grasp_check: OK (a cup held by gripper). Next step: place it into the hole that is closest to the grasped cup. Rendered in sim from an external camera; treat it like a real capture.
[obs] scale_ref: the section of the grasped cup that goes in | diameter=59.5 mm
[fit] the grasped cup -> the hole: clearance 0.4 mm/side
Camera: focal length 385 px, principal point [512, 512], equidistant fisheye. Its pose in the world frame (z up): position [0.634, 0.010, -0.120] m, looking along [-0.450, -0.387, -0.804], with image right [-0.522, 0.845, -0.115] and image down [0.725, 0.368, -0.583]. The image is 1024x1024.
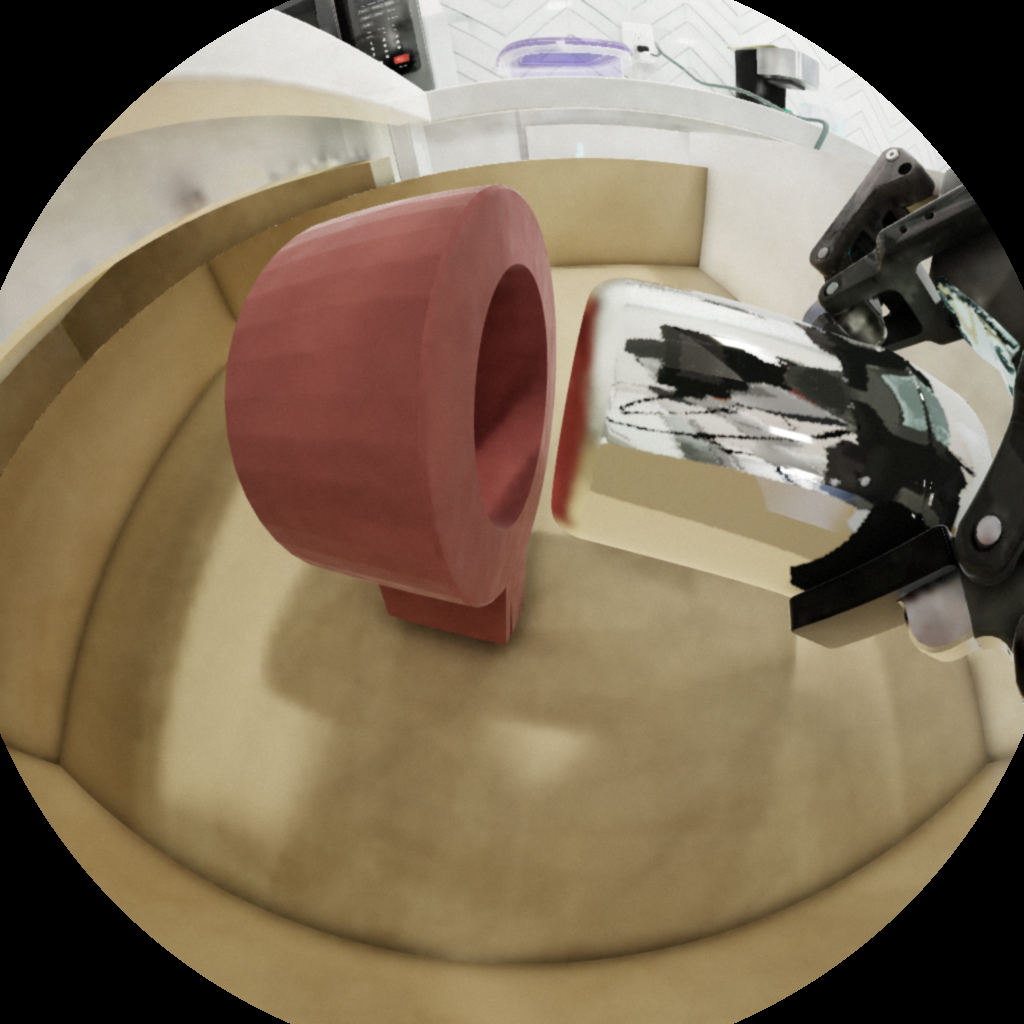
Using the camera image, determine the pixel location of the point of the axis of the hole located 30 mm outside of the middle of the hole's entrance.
[656, 411]
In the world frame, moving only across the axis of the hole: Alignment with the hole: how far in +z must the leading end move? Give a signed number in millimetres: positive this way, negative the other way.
0
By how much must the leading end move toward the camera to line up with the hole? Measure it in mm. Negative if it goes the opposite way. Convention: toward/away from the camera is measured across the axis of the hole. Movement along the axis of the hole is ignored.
0
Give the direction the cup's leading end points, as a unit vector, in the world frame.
[0.28, -0.96, 0.11]
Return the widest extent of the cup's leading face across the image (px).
241 px
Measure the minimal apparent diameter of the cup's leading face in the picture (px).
16 px
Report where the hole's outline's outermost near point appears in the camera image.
[474, 394]
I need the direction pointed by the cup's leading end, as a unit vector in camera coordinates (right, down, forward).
[-0.96, -0.21, 0.16]
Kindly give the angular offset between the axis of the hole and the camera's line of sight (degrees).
76.1°
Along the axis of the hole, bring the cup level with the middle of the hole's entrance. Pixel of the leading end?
[522, 397]
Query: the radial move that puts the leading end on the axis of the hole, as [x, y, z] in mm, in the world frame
[0.3, 0.1, 0.4]
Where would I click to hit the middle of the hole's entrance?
[522, 397]
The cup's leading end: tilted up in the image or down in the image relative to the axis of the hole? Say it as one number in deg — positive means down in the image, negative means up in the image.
-5.5
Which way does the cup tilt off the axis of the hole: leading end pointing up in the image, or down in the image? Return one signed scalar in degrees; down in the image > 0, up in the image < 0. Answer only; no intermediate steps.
-5.5
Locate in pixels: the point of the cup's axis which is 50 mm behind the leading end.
[777, 453]
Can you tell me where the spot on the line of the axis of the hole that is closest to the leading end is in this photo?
[574, 401]
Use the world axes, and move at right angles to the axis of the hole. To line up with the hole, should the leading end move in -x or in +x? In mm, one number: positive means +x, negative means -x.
0
